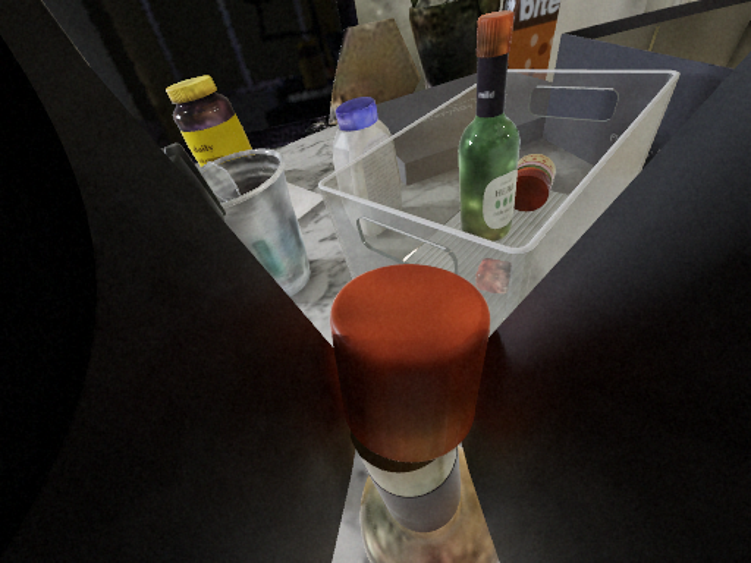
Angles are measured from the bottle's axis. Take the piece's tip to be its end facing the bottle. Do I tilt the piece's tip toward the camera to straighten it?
No.

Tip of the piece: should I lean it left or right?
Right.

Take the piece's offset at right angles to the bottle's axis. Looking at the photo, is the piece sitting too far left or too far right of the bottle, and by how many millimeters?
Too far right, 2.3 mm

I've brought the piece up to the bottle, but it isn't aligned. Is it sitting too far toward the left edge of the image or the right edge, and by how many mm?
The right edge, 2.3 mm
